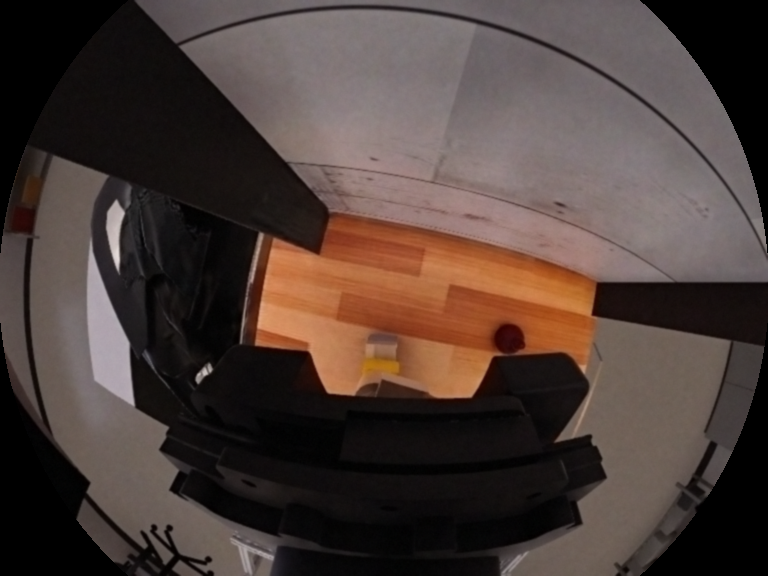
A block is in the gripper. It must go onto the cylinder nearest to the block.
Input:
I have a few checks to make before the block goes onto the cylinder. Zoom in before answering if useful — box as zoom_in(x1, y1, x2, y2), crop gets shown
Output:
zoom_in(320, 320, 490, 490)
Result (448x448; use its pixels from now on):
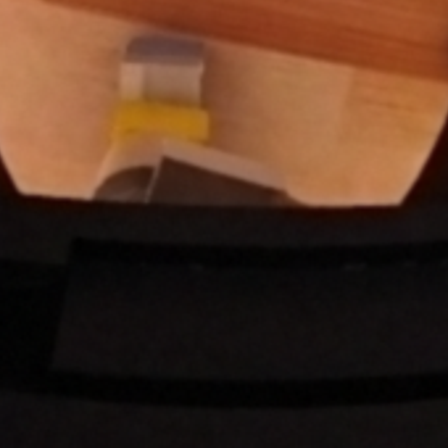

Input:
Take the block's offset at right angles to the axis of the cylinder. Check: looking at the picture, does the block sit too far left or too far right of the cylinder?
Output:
Too far right

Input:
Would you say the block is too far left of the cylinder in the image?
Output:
No

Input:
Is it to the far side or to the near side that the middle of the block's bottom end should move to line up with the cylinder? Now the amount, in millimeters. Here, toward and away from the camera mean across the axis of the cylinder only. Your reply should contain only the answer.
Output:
Far side, 7.3 mm

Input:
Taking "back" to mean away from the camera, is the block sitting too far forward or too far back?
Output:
too far forward

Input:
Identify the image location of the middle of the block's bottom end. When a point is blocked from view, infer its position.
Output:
(206, 204)

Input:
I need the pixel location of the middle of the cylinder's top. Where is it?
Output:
(146, 219)

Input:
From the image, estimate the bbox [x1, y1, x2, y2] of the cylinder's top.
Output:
[86, 164, 207, 270]

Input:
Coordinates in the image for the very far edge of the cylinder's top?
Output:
(142, 270)

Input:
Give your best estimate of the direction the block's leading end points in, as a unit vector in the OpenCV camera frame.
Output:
[0.06, -0.01, 1.00]

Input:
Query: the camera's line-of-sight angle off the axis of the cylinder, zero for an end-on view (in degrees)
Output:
26 degrees

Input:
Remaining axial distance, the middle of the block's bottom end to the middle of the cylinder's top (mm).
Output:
3.2 mm

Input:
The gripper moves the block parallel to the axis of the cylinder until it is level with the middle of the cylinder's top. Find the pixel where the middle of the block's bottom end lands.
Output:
(206, 199)

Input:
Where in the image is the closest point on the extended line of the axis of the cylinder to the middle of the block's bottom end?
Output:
(145, 225)
